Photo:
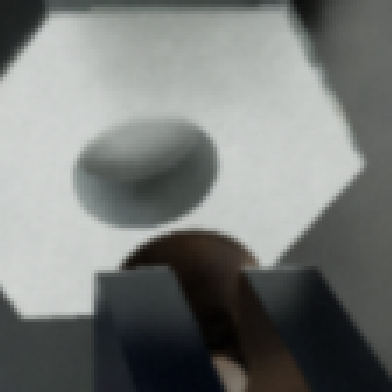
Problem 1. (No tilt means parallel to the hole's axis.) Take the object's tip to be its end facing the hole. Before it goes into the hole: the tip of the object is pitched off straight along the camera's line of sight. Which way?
Away from the lens

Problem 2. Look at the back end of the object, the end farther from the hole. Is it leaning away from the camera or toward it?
Toward it

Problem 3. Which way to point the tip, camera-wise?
Toward the camera.

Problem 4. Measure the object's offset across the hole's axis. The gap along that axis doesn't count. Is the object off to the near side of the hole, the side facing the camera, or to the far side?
near

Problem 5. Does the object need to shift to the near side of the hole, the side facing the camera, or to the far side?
far
